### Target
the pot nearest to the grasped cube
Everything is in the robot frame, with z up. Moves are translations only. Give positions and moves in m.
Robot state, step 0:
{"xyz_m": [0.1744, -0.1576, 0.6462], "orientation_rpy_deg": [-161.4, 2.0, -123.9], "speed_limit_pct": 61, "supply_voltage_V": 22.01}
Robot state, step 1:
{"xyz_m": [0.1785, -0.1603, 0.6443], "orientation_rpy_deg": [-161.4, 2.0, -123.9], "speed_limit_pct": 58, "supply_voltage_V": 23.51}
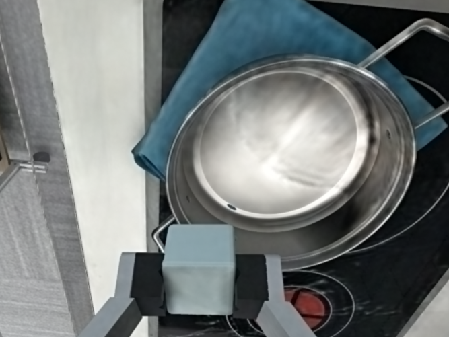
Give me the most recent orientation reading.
[-161.4, 2.0, -123.9]
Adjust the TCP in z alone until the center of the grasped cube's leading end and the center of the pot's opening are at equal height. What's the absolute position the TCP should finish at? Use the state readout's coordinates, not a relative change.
[0.1785, -0.1603, 0.6149]
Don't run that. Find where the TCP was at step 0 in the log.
[0.1744, -0.1576, 0.6462]
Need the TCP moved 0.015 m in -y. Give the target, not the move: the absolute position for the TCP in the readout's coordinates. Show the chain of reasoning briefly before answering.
Now at [0.1785, -0.1603, 0.6443]
Move by [0.0000, -0.0150, 0.0000]
x: 0.1785 + 0.0000 = 0.1785
y: -0.1603 - 0.0150 = -0.1753
z: 0.6443 + 0.0000 = 0.6443
Final answer: [0.1785, -0.1753, 0.6443]
